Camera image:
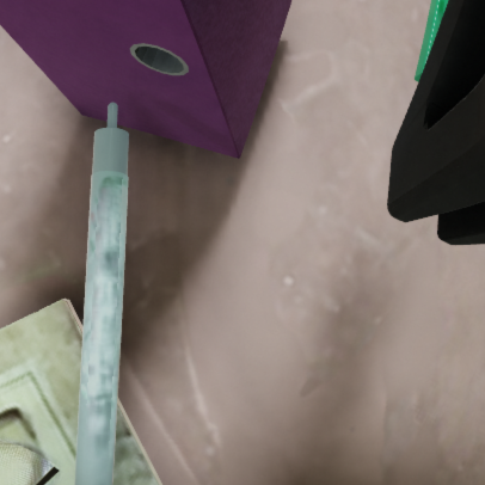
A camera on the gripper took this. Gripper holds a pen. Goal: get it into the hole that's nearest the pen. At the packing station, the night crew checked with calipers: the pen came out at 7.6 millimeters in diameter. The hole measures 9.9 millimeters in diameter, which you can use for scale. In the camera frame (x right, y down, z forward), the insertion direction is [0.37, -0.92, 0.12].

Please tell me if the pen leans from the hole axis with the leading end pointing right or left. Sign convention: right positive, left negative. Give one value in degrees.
-18
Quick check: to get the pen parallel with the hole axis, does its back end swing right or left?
left
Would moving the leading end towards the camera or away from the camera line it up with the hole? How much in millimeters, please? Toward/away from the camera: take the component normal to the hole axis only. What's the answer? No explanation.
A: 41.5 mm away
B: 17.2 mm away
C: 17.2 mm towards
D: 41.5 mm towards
C
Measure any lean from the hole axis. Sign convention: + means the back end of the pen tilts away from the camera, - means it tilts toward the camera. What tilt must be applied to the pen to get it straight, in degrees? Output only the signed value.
+8
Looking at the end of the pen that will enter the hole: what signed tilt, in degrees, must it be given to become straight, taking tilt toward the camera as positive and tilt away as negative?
8°
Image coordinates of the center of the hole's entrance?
[159, 60]
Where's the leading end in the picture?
[113, 102]
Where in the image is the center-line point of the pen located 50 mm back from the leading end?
[101, 341]
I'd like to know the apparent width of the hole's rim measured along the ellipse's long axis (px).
52 px
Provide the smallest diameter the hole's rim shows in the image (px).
20 px
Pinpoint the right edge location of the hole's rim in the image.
[183, 70]
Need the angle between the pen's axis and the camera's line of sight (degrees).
66°
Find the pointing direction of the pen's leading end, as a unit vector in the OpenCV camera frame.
[0.05, -0.97, 0.23]
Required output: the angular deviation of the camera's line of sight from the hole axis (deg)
67°
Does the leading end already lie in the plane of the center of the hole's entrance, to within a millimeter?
no
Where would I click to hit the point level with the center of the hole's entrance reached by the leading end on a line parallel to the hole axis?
[123, 78]
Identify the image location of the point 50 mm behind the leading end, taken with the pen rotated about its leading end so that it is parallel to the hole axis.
[22, 323]
